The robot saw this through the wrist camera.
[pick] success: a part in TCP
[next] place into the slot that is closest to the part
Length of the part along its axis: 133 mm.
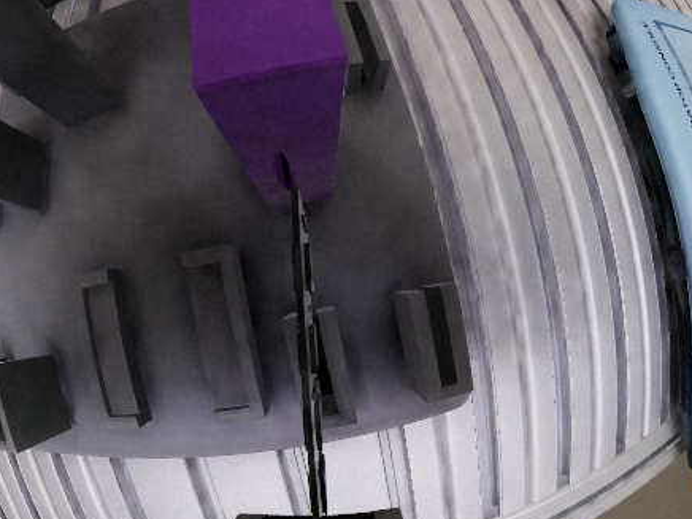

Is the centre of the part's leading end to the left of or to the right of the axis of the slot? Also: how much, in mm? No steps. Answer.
2.0 mm right

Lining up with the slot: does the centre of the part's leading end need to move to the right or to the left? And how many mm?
2.0 mm left

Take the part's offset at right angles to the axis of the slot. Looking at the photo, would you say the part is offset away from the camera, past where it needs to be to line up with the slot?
No

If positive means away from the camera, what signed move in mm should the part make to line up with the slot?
+18.8 mm

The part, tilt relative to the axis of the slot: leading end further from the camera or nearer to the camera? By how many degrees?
1.5° further

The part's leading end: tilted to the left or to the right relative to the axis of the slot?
Right

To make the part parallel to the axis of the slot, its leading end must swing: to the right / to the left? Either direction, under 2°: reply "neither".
Left
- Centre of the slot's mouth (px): (284, 174)
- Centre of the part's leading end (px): (300, 207)
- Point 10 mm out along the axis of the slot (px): (291, 211)
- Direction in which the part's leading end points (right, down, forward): [-0.07, -0.98, 0.17]
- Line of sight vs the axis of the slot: 71.1°
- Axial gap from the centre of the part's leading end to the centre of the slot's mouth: 13.9 mm
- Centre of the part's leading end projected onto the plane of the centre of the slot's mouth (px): (287, 144)
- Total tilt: 7.9°
